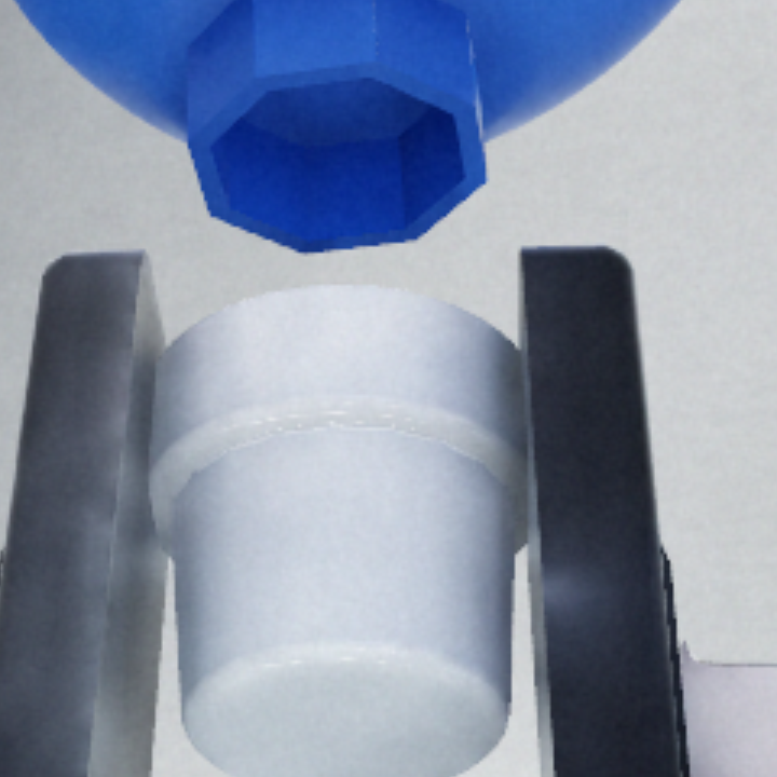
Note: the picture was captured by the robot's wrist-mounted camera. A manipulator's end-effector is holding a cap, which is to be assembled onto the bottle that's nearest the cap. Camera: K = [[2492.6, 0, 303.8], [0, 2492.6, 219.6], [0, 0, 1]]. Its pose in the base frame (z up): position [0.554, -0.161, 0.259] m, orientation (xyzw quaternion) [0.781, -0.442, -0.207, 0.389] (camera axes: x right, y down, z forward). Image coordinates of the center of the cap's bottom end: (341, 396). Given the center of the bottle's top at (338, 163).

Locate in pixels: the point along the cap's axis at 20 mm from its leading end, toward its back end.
(347, 676)
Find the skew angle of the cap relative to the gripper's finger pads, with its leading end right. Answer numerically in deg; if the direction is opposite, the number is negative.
-2
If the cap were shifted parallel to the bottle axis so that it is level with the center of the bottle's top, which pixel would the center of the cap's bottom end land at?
(335, 243)
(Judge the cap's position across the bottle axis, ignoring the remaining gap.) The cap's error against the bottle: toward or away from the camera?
Away
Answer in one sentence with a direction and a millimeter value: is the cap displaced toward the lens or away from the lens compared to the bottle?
It is displaced 8.4 mm away from the lens.
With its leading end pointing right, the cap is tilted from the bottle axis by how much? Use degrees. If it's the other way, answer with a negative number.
1
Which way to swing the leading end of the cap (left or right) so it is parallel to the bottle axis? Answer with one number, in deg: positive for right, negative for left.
-1
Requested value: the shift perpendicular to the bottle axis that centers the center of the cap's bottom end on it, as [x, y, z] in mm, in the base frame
[7.2, 4.4, 0.0]
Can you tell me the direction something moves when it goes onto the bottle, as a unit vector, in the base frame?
[0.00, 0.00, -1.00]
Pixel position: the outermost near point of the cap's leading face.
(336, 278)
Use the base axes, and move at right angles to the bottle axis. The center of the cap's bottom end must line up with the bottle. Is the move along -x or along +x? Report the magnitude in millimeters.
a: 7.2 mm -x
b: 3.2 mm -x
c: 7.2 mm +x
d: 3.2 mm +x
c
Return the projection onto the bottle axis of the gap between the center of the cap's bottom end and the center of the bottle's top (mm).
12.3 mm
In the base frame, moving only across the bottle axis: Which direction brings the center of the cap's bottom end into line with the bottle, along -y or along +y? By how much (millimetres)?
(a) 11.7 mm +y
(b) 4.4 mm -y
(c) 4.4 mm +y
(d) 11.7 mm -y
c
